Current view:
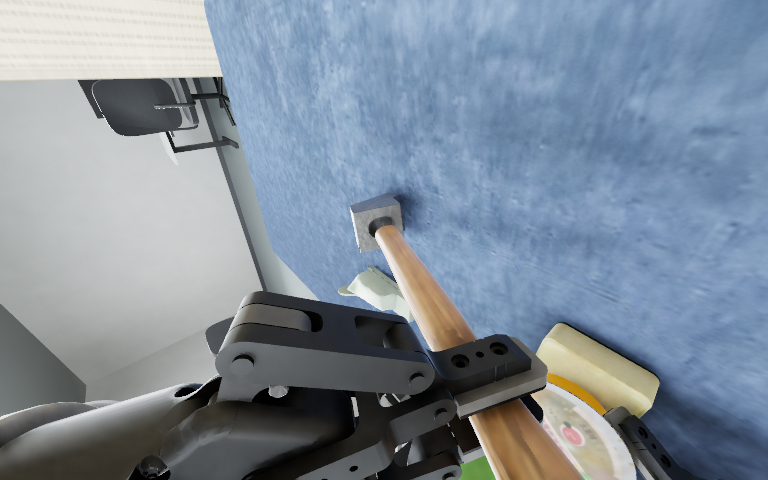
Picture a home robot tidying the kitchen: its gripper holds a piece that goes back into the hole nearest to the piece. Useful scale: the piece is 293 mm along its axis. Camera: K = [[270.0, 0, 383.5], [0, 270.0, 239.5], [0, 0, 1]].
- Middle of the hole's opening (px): (382, 227)
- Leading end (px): (386, 233)
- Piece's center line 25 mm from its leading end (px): (391, 241)
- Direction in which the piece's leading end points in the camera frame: [-0.18, -0.34, 0.92]
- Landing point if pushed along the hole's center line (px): (383, 229)
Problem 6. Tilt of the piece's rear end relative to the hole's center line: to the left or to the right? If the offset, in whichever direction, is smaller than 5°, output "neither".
neither
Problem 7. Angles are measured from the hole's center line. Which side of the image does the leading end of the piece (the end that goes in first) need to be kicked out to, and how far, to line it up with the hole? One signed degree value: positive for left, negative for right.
2.1°
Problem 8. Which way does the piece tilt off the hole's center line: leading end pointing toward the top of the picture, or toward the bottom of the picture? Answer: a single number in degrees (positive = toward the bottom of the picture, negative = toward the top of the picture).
+1.0
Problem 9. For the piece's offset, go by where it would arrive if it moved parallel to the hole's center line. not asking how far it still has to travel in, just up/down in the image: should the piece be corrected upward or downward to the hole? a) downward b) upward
b
